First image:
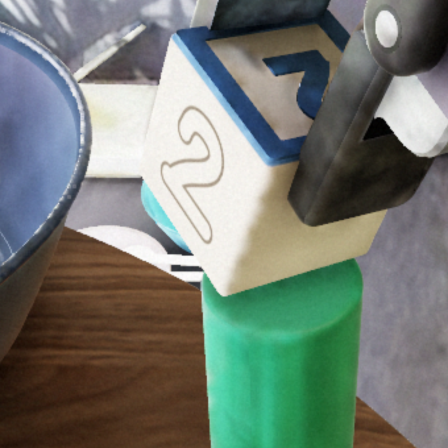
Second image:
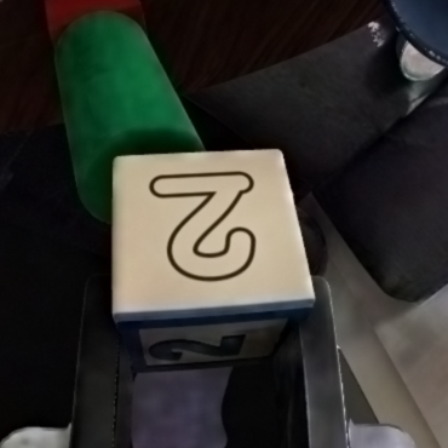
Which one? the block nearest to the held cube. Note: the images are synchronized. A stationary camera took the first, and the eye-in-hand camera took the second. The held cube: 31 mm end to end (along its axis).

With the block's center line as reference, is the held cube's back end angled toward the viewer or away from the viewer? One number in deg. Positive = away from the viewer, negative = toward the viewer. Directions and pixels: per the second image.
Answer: 8
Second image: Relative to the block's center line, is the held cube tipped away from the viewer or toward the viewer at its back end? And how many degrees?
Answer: Away, 8°
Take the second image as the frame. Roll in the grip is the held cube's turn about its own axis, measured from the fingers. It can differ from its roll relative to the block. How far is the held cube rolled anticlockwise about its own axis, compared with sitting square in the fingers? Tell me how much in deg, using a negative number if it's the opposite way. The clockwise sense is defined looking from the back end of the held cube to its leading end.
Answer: 1
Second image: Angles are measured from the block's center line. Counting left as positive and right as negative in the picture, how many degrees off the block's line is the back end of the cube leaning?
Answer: 15°
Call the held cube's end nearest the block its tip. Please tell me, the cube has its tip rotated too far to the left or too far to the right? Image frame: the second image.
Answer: Too far to the right.
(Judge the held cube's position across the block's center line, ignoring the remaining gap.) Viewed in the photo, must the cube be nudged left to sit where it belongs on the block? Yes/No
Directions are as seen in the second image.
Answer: Yes
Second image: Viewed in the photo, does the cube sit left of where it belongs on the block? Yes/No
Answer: No
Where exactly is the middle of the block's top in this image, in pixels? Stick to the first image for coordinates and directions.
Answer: (282, 276)
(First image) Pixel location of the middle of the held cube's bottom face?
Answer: (252, 213)
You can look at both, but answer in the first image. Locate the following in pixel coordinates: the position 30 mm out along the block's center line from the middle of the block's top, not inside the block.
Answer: (279, 137)
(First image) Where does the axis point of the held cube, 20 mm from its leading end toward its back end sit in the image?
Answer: (282, 129)
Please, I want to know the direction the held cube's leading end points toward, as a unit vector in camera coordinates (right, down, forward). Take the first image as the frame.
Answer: [-0.27, 0.66, 0.70]
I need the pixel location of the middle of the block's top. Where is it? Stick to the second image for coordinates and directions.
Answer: (145, 181)
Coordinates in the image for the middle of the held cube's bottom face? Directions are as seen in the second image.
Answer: (196, 198)
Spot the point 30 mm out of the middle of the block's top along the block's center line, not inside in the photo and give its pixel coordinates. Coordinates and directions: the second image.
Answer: (187, 293)
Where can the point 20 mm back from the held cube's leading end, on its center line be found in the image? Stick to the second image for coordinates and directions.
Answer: (205, 288)
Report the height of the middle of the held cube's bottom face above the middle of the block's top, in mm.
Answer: 9 mm
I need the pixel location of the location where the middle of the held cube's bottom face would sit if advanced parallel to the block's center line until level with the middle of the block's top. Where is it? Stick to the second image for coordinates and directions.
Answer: (183, 171)
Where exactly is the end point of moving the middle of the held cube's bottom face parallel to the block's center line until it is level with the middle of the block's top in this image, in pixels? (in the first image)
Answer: (254, 251)
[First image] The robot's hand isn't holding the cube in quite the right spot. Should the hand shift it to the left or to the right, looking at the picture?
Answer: It should shift it to the right.
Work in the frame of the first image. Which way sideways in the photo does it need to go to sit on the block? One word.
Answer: right
